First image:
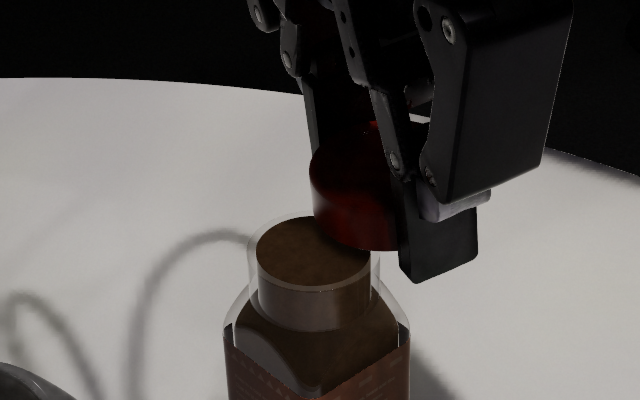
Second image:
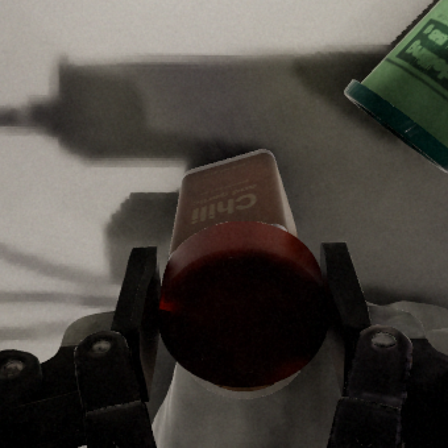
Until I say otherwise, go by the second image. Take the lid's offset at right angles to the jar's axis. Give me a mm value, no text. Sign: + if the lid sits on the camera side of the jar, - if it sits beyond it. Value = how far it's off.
24.6
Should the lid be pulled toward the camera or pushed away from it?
pushed
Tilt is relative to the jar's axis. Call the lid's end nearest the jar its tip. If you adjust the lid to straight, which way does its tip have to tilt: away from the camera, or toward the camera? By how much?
Away from the camera, 4 degrees
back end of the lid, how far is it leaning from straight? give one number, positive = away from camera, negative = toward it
+4°
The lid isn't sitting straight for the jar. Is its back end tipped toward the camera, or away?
Away
